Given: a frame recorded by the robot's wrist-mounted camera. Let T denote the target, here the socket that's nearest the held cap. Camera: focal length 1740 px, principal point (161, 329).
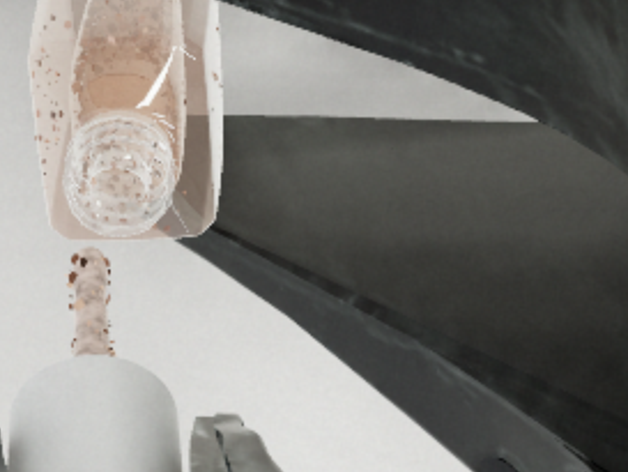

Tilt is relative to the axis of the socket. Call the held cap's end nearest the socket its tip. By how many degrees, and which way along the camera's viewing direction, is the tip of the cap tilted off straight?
2° toward the camera
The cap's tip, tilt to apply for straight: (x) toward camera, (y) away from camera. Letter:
y
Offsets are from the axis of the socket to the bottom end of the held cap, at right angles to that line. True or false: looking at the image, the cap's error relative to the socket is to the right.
False
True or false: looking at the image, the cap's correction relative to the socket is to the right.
True
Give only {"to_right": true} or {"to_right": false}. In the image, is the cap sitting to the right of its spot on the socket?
{"to_right": false}
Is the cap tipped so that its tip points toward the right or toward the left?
Its tip points toward the left.
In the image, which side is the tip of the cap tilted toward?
Left
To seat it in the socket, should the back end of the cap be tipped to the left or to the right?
left
